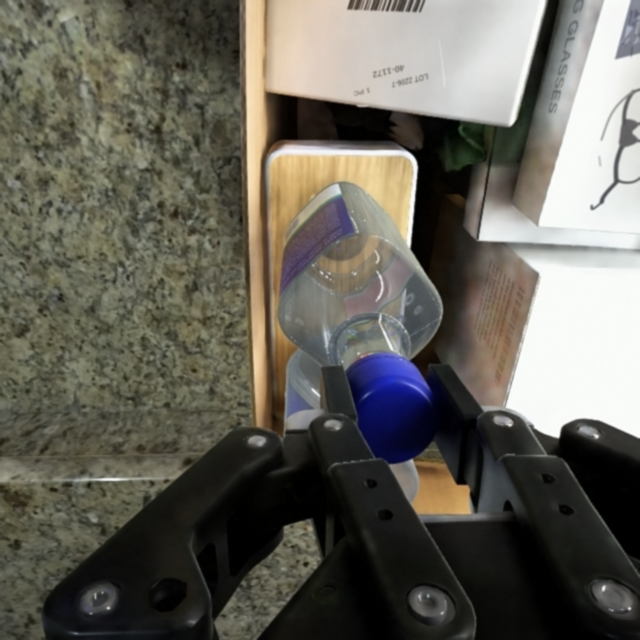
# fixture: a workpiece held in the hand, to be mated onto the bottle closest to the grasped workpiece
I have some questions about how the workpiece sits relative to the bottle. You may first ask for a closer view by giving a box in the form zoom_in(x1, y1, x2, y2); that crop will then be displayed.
zoom_in(320, 330, 460, 470)
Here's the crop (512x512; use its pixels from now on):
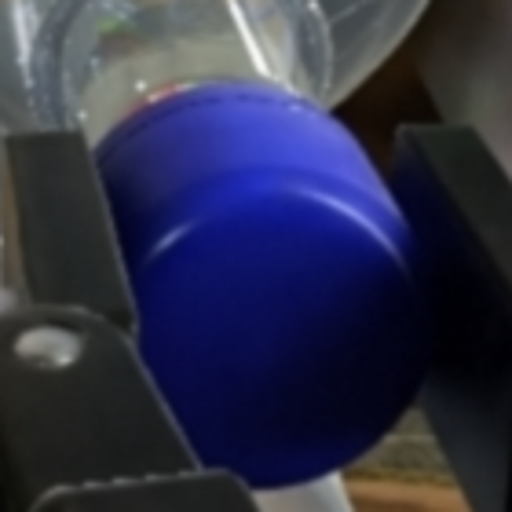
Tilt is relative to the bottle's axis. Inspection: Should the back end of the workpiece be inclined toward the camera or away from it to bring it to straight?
The back end should be inclined 9° away from the camera.
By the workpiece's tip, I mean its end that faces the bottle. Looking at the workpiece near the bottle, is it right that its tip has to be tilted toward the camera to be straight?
Yes
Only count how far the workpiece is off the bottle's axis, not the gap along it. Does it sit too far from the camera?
Yes.
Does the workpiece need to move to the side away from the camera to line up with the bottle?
No
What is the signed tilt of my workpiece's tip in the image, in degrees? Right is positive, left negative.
-4°
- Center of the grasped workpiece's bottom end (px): (221, 234)
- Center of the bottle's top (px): (205, 178)
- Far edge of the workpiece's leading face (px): (258, 374)
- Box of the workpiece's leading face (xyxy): [59, 81, 381, 380]
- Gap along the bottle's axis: 7 mm
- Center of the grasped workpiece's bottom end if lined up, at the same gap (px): (215, 220)
